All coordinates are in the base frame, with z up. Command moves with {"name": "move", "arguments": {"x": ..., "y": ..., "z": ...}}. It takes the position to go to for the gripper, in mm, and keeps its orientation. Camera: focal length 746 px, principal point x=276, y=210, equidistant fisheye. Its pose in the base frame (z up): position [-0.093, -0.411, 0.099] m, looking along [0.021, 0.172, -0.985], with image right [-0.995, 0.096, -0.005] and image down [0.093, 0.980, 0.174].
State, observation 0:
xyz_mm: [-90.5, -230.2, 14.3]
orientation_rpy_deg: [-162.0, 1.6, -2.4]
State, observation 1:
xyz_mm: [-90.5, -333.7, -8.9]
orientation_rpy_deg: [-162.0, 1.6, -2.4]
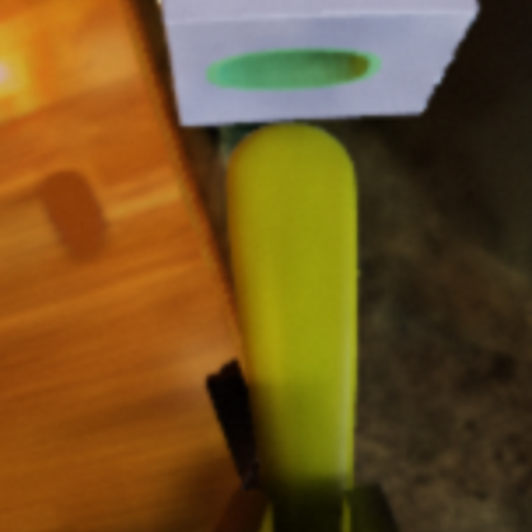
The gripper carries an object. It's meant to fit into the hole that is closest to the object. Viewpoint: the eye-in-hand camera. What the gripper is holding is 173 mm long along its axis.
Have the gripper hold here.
{"name": "move", "arguments": {"x": -90.5, "y": -333.7, "z": -8.9}}
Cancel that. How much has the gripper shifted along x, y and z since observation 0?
[0.0, -103.5, -23.2]
